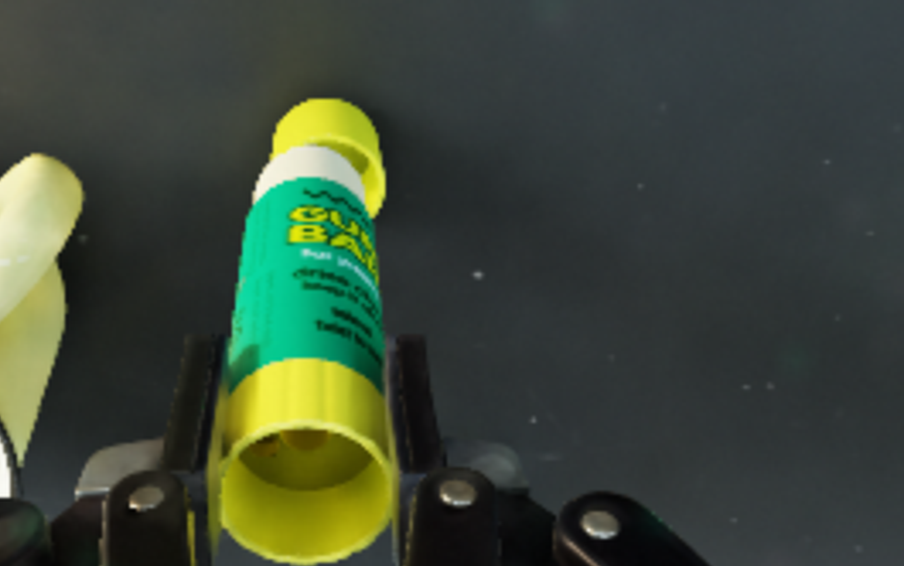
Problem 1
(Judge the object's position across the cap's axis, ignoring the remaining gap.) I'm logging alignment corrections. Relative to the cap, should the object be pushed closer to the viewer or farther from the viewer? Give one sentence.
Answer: It should be pushed farther from the viewer.
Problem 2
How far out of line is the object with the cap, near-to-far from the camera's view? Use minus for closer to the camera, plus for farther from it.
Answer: -7.3 mm
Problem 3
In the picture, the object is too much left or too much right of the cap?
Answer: Too much left
